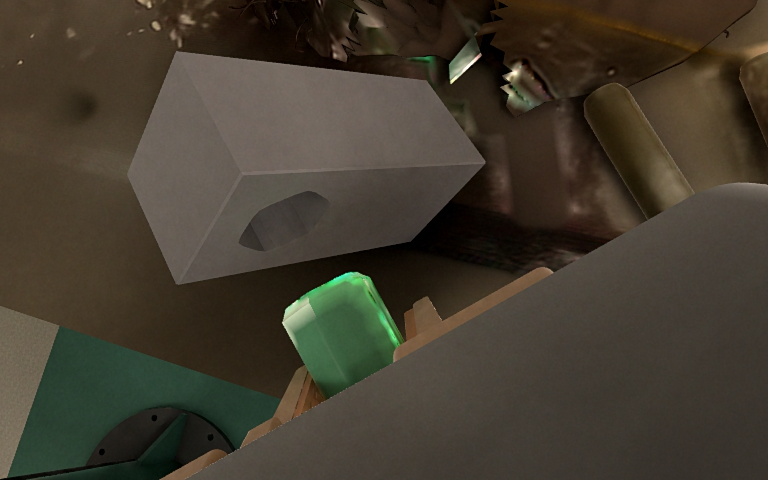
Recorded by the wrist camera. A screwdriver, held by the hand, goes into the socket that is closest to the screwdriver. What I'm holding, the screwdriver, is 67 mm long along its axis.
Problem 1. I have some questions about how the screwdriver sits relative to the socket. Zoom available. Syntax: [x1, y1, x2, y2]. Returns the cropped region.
[190, 110, 510, 430]
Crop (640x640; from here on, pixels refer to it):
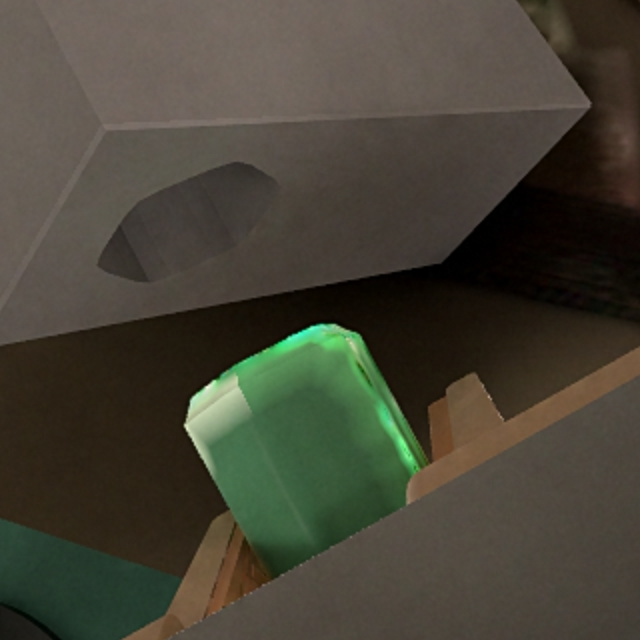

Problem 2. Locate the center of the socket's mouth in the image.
(191, 225)

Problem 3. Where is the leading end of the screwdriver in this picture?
(261, 354)

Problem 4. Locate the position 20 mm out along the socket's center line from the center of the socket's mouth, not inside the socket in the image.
(263, 355)

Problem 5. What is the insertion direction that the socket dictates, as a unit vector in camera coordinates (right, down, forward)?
[-0.49, -0.80, 0.34]

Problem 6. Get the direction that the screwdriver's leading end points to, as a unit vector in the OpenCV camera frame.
[-0.48, -0.86, 0.15]

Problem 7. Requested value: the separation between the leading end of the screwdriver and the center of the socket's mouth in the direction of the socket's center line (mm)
18.4 mm

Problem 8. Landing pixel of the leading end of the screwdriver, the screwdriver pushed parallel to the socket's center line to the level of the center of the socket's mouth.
(197, 238)

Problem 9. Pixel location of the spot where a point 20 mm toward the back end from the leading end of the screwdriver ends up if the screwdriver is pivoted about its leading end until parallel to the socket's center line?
(338, 493)

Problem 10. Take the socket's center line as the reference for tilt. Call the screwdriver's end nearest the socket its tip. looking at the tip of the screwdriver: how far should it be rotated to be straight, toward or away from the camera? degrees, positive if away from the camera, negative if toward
+11°

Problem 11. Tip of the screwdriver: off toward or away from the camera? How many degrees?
Toward, 11°

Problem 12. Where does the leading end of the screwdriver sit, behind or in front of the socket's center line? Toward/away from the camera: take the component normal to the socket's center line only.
Behind

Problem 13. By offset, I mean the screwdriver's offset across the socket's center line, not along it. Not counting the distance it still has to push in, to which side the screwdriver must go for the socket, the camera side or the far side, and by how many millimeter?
To the camera side, 4.2 mm.
